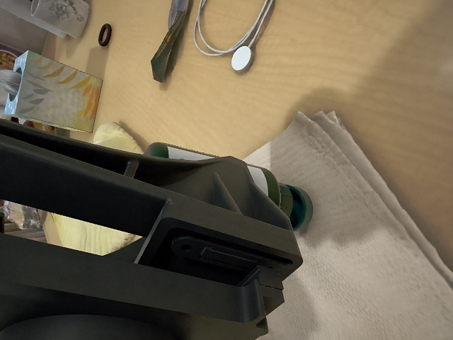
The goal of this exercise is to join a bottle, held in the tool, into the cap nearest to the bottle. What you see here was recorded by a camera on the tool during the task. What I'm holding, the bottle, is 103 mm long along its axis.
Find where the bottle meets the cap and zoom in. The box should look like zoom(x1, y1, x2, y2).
zoom(210, 160, 320, 270)
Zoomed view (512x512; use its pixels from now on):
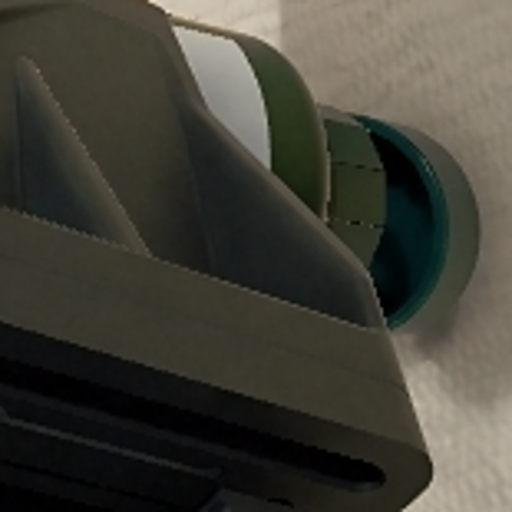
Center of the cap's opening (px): [337, 225]
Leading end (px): [313, 205]
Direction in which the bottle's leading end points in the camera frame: [0.86, 0.18, 0.47]
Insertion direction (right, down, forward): [0.63, 0.14, 0.77]
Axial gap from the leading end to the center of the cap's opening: 9 mm
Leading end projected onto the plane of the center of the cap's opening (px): [338, 207]

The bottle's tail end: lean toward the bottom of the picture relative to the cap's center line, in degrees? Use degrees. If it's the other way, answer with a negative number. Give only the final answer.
-4

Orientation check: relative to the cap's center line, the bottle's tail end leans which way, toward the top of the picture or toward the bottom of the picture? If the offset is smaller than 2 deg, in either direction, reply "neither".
Up

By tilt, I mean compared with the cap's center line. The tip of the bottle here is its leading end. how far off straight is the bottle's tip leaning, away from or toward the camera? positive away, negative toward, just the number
-21°

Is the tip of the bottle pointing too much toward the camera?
Yes
